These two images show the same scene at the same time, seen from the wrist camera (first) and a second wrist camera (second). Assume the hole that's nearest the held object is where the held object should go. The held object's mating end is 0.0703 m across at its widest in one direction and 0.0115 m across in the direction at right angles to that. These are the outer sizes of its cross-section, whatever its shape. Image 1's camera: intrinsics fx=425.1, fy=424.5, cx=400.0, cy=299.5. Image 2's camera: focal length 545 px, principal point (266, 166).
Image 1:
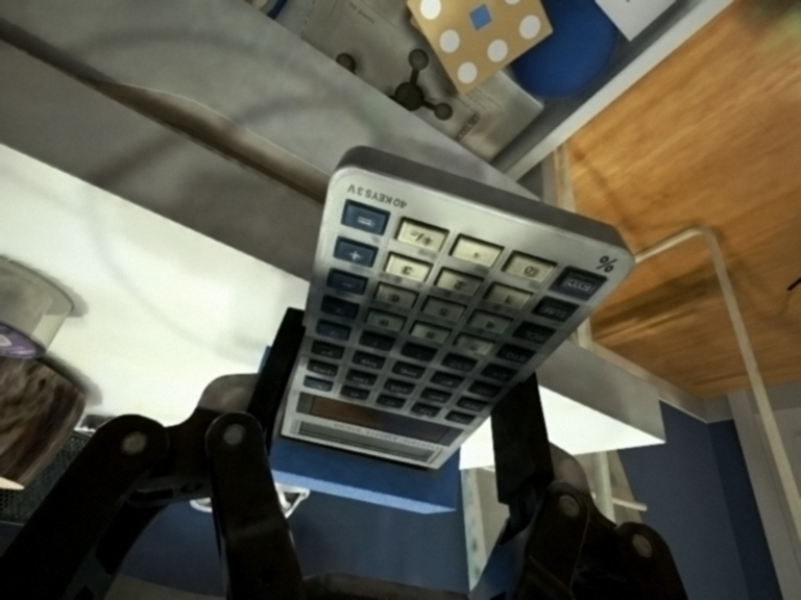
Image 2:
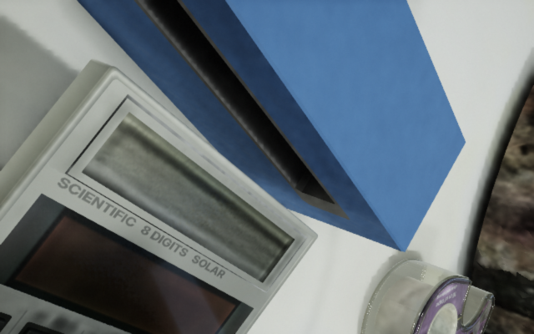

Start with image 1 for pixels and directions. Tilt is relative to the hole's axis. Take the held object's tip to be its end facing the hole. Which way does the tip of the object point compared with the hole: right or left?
Right

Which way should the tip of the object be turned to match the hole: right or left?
Left

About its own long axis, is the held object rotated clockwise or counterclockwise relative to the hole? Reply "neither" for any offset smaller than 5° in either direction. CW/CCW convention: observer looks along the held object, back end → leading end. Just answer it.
neither

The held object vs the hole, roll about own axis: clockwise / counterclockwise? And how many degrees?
clockwise, 1°

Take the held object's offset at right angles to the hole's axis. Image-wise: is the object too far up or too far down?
Too far down

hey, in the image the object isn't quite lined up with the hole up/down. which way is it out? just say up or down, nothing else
down

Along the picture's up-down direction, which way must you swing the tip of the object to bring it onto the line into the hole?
Upward

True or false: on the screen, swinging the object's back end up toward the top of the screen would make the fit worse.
True

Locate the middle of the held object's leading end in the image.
(363, 440)

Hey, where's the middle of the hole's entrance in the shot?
(359, 440)

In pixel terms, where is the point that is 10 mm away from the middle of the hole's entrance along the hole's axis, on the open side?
(365, 436)

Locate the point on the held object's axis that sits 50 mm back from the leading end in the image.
(393, 385)

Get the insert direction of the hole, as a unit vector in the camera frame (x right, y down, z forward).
[-0.36, 0.45, 0.82]

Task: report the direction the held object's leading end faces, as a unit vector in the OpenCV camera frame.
[-0.28, 0.63, 0.72]

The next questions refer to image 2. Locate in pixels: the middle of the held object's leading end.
(225, 159)

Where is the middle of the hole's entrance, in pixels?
(246, 111)

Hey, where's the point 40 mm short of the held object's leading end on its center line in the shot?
(108, 311)

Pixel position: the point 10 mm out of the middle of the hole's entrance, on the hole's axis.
(221, 146)

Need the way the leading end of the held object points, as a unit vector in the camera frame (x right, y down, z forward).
[0.60, -0.79, 0.08]

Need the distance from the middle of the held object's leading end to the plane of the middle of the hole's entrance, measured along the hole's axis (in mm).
12.2 mm

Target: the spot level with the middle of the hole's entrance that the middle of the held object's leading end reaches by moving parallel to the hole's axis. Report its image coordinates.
(255, 116)

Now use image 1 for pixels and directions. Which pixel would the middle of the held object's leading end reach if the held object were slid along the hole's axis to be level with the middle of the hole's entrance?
(356, 445)

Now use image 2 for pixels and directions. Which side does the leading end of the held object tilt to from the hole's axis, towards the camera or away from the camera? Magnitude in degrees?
towards, 12°

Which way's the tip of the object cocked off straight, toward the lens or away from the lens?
Toward
